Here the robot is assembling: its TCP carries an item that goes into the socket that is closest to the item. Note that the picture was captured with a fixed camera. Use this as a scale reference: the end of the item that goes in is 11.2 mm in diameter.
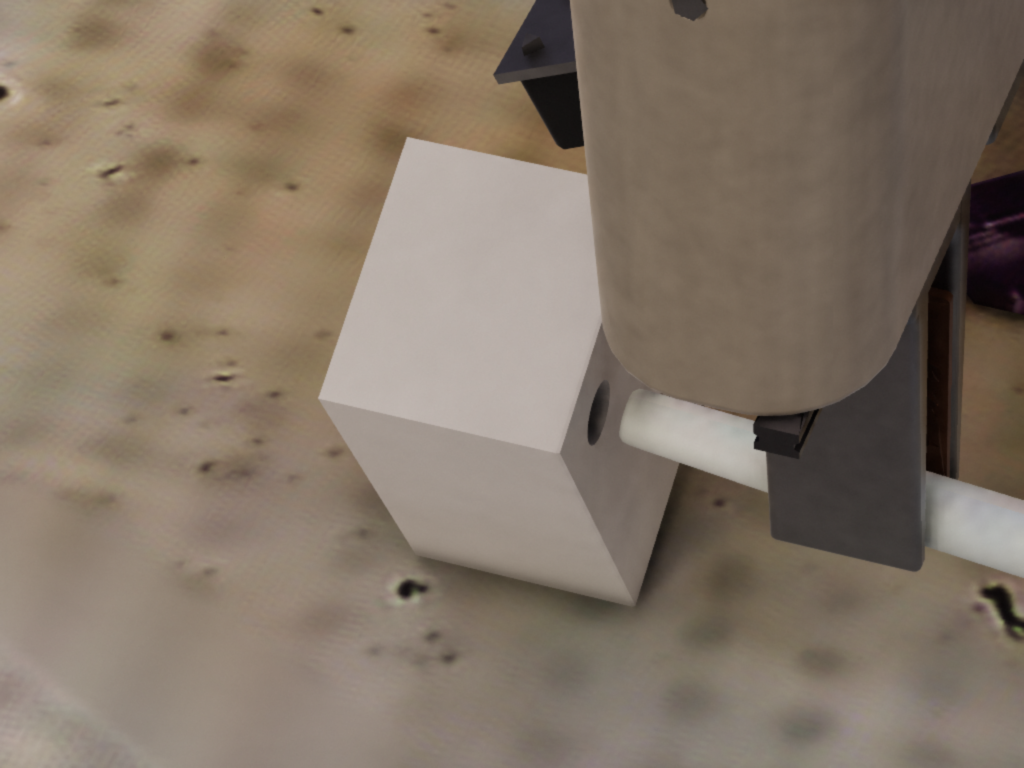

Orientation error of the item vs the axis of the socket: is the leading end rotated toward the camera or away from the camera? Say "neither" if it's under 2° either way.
Toward

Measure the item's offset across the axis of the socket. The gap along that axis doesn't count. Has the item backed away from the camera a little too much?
No

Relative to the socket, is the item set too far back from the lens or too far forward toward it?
Too far forward toward the lens, 1 mm.

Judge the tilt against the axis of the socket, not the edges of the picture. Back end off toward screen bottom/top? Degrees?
Toward screen bottom, 4°

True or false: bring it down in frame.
True
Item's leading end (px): [625, 413]
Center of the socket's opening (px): [598, 412]
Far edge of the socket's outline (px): [607, 414]
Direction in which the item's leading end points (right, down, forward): [-0.94, -0.29, 0.19]
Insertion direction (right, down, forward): [-0.94, -0.21, 0.28]
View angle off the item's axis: 81°
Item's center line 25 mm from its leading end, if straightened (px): [761, 444]
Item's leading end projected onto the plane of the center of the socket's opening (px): [598, 407]
